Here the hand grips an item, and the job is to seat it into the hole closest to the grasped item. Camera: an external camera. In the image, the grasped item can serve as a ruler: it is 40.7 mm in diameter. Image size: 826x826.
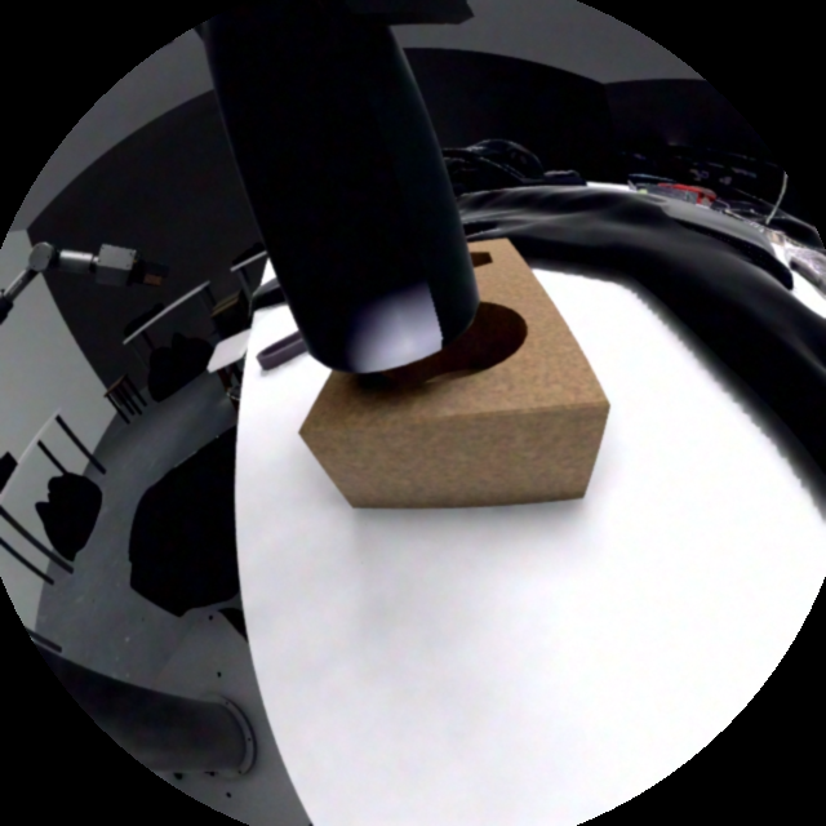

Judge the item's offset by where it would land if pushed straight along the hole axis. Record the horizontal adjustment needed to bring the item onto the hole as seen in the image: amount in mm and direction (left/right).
12 mm right

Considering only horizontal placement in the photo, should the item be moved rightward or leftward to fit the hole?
It should be moved rightward.

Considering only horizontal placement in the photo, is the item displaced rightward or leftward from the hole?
It's displaced leftward.

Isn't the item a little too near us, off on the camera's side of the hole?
Yes

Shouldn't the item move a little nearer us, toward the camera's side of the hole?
No
